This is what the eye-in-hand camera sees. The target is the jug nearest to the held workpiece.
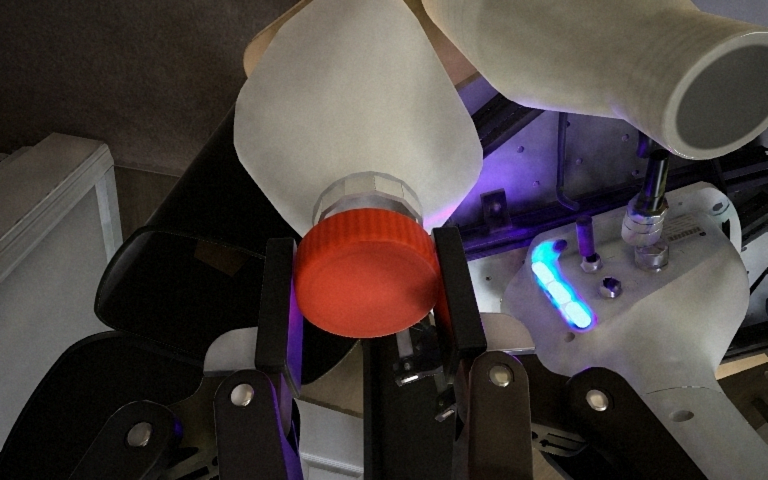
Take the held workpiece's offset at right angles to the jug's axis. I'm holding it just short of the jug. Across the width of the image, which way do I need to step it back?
To the right.
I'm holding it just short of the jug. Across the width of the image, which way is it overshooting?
To the left.
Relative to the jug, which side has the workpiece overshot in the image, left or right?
Left
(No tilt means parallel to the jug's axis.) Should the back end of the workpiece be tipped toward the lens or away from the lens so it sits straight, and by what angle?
Toward the lens, 5°
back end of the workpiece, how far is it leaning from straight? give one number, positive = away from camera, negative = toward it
+5°
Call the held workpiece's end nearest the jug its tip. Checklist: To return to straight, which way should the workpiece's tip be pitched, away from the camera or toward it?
The tip should be pitched 5° away from the camera.
